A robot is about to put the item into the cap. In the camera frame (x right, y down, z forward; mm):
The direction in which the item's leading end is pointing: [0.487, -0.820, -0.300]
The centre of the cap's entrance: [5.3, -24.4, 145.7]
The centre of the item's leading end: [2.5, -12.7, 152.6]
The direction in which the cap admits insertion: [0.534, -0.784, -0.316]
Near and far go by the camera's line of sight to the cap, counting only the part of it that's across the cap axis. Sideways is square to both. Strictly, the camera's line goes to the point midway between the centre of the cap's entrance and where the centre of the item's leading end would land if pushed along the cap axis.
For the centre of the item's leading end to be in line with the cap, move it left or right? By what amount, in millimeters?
left, 4.4 mm
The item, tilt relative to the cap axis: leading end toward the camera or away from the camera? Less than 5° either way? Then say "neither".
neither
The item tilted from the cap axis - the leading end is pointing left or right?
left
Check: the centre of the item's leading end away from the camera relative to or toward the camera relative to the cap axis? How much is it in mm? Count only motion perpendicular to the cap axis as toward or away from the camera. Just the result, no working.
away, 2.8 mm
